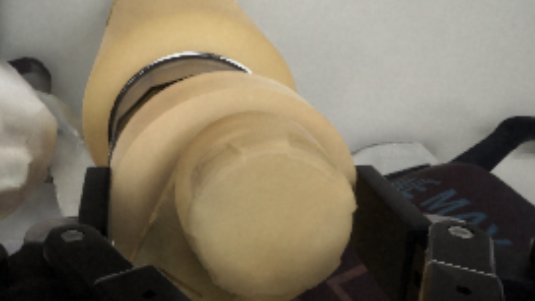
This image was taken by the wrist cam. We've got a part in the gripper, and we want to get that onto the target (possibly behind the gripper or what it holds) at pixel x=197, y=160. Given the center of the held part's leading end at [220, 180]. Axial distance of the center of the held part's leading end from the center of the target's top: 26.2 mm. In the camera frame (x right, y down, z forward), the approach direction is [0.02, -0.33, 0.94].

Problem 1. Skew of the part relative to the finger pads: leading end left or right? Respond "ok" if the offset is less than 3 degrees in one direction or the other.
ok
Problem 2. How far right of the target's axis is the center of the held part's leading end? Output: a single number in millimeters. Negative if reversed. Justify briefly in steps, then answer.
Leading end at [220, 180], target at [197, 160]
Gap along the axis ≈ 26.2 mm
Pushed straight on, it lands at [212, 146]
Its miss has a component of 17.2 px right
Scale that way ≈ 2.86 px/mm
Offset = 17.2 / 2.86 = 6.0 mm
So: +6.0
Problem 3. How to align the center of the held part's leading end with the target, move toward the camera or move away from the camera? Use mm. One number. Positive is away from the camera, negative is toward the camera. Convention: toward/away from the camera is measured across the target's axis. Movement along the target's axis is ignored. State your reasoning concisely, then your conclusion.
Leading end at [220, 180], target at [197, 160]
Gap along the axis ≈ 26.2 mm
Pushed straight on, it lands at [212, 146]
Its miss has a component of 10.3 px toward the camera
Scale that way ≈ 2.6 px/mm
Offset = 10.3 / 2.6 = 4.0 mm
So: +4.0
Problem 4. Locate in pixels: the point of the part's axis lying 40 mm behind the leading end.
[251, 249]
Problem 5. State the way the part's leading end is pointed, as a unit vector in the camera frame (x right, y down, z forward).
[-0.05, -0.29, 0.95]
